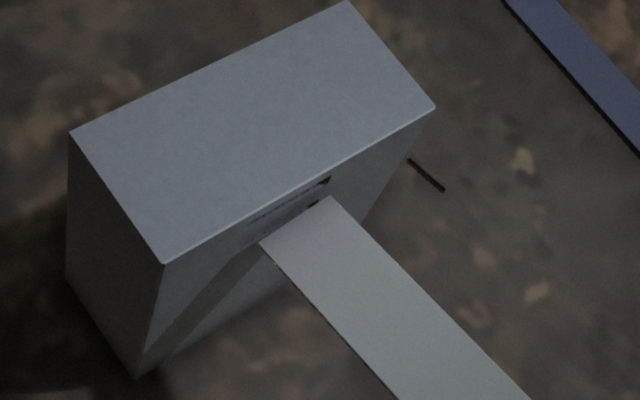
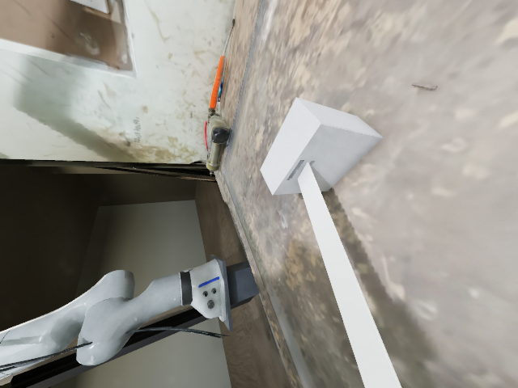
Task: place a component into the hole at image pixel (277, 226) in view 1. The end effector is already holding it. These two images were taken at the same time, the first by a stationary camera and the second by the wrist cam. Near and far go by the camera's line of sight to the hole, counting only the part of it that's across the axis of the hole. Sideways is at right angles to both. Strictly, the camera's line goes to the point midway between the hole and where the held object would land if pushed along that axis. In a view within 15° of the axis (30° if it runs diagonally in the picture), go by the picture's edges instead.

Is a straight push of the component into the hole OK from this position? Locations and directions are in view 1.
No. Swing the component's tail end 6° to the left and 15° further from the camera, pivoting on its leading end. Roll it 8° clockwise, as seen from its tail end. Shift the component 4.0 mm to the left and 4.9 mm further from the camera. Then push it straight in.
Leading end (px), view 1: (294, 219)
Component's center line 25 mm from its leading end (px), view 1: (363, 292)
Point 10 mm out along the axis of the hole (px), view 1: (302, 259)
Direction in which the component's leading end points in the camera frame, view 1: [-0.62, -0.63, 0.47]
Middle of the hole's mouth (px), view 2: (305, 170)
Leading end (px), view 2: (302, 171)
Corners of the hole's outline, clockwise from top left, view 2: (311, 160), (315, 160), (300, 180), (296, 180)
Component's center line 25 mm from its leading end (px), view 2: (310, 193)
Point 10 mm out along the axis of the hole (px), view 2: (311, 179)
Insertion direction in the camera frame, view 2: [-0.34, -0.78, 0.52]
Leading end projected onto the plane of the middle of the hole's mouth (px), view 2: (301, 169)
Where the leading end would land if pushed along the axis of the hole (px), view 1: (288, 211)
